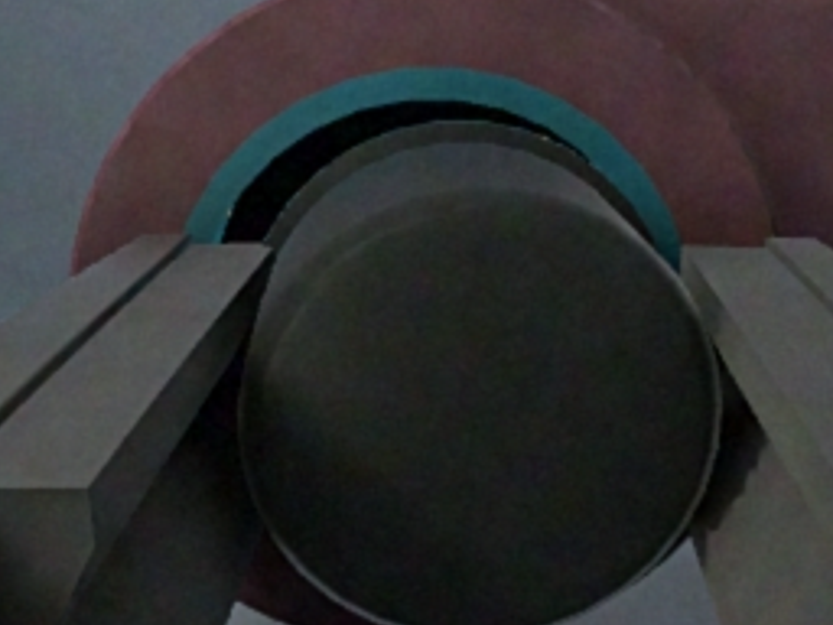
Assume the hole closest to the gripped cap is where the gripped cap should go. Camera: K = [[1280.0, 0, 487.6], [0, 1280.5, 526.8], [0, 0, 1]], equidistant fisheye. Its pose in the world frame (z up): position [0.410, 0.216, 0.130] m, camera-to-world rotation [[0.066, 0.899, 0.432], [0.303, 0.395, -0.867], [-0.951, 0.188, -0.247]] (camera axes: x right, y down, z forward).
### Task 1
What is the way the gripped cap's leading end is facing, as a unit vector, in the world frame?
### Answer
[0.00, -0.98, -0.21]
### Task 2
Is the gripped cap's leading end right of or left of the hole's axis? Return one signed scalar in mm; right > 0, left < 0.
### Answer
2
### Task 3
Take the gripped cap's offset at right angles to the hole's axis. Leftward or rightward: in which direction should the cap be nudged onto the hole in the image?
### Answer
Leftward
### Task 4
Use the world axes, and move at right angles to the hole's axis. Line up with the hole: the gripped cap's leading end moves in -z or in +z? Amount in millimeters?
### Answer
+z, 2 mm
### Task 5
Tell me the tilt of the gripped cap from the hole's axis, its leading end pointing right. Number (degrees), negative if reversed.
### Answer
-1
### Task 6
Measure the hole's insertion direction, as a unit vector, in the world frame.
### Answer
[0.00, -0.97, -0.22]
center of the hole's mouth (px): (430, 334)
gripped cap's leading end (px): (458, 332)
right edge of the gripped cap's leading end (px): (667, 297)
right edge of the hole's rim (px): (662, 295)
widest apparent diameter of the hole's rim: 468 px
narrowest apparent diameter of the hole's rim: 444 px
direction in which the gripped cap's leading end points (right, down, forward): [-0.09, -0.42, 0.90]
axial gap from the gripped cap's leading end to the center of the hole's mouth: 1 mm
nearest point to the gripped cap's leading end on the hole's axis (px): (431, 337)
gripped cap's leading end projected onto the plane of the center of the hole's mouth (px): (458, 329)
